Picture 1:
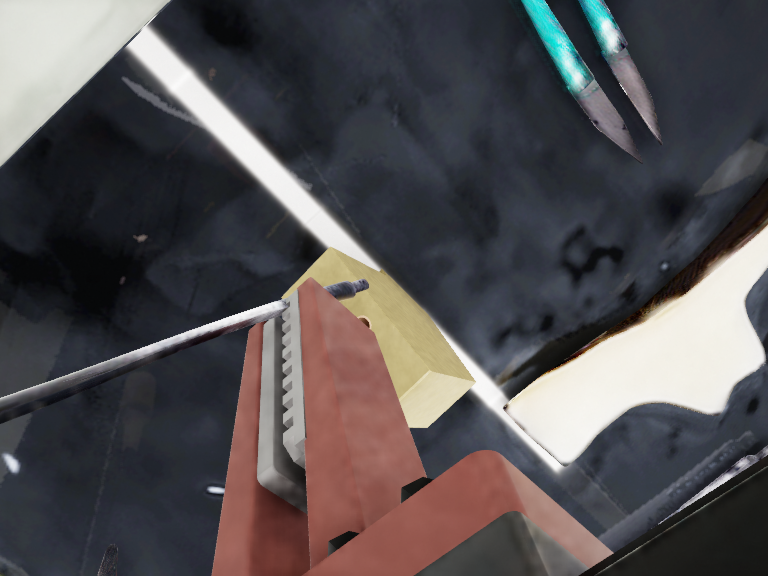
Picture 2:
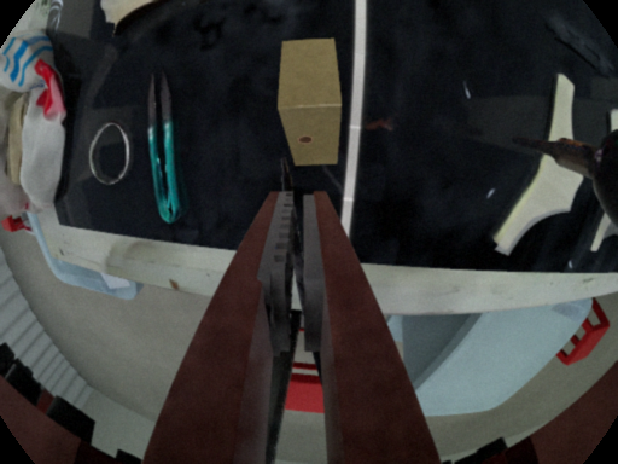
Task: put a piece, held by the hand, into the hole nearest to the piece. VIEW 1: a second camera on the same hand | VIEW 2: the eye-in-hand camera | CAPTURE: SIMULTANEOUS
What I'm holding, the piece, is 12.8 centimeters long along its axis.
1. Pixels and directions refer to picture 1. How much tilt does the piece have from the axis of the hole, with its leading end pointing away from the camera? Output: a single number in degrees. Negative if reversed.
11
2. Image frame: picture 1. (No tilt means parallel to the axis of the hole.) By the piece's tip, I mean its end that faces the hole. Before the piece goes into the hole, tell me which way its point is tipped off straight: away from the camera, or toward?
Away
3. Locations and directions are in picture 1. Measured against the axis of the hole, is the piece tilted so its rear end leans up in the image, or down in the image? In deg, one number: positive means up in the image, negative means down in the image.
-18
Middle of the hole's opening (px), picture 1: [360, 327]
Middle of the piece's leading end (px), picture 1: [365, 283]
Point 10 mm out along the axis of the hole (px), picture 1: [341, 321]
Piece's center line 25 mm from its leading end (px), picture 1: [318, 299]
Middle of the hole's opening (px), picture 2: [305, 139]
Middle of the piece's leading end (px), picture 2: [283, 159]
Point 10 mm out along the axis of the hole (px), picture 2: [305, 162]
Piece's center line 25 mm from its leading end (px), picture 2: [292, 209]
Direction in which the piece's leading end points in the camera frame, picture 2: [-0.18, -0.87, 0.46]
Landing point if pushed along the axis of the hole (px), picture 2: [283, 147]
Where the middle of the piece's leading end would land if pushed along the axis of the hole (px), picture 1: [374, 288]
